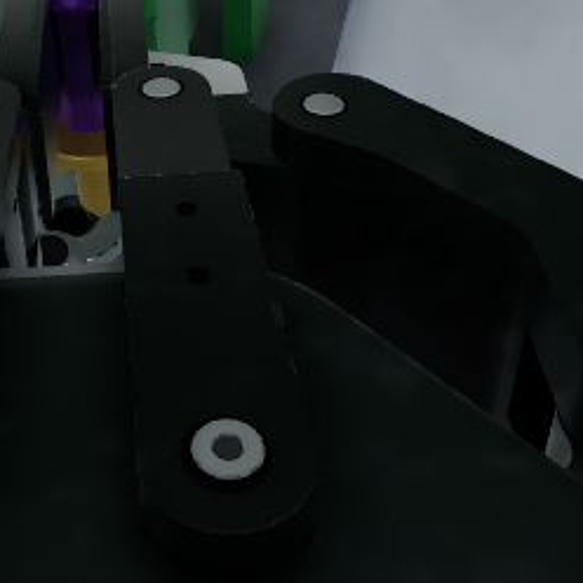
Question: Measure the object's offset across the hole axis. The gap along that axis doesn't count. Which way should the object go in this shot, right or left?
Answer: It should go left.

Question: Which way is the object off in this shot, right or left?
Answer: It's off to the right.

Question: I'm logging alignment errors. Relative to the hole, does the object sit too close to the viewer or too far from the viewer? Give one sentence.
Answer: It sits too close to the viewer.

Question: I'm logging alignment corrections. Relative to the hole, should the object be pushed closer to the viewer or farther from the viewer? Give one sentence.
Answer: It should be pushed farther from the viewer.

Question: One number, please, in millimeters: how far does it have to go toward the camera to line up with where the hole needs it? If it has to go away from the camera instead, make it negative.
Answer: -9 mm

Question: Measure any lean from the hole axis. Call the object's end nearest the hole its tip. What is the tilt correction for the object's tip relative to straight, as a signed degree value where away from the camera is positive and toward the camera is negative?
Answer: -2°

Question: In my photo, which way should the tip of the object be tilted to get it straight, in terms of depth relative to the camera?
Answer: Toward the camera
